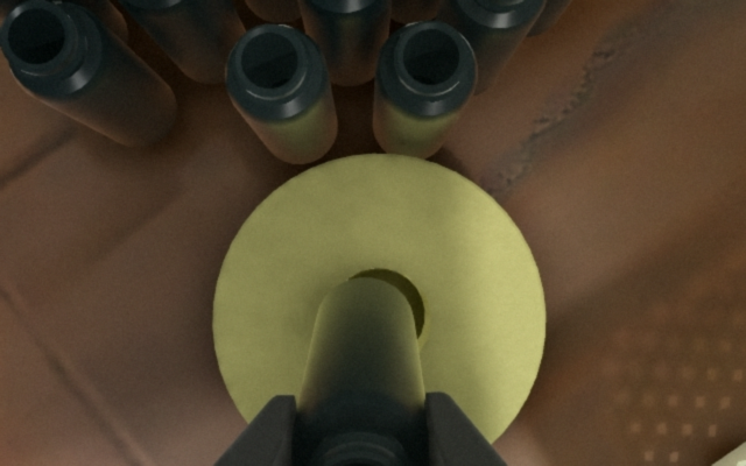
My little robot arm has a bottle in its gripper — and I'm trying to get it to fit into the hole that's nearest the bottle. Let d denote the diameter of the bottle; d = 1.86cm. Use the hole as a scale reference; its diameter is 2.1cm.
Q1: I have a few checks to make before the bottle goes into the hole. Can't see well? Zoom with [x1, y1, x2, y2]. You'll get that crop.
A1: [180, 106, 540, 466]
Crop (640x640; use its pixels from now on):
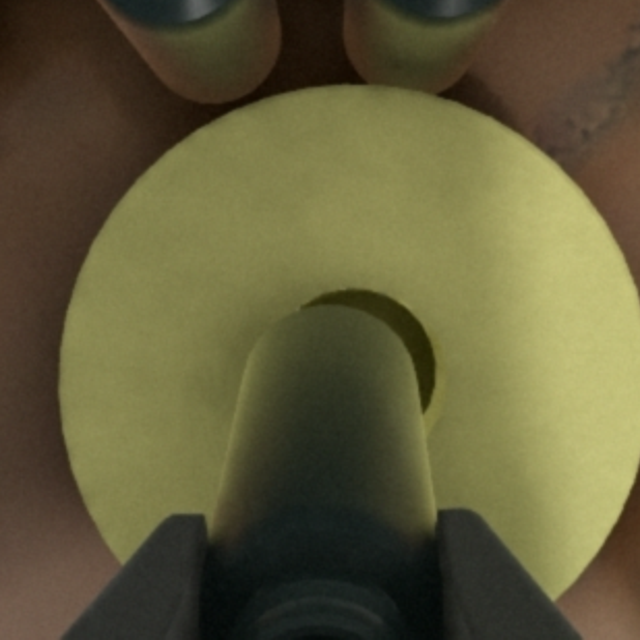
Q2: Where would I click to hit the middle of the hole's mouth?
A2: (355, 379)
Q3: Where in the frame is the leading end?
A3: (329, 386)
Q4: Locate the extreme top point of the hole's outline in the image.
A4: (355, 287)
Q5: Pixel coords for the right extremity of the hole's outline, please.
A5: (447, 379)
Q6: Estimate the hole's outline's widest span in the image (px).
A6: 184
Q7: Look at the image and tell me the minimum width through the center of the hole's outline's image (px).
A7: 182
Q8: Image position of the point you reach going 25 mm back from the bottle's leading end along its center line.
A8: (326, 475)
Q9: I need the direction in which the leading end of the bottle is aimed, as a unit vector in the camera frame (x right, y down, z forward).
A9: [0.00, -0.22, 0.98]
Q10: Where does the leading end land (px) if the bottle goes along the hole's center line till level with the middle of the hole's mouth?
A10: (329, 380)
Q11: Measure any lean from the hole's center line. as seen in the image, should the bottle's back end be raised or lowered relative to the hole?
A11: it should be raised.
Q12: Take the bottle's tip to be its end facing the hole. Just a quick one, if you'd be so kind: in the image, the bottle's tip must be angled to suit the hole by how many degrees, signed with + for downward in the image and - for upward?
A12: +15°
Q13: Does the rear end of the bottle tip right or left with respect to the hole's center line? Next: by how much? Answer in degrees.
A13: 1 degree left
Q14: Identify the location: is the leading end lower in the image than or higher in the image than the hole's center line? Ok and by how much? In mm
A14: 0 mm
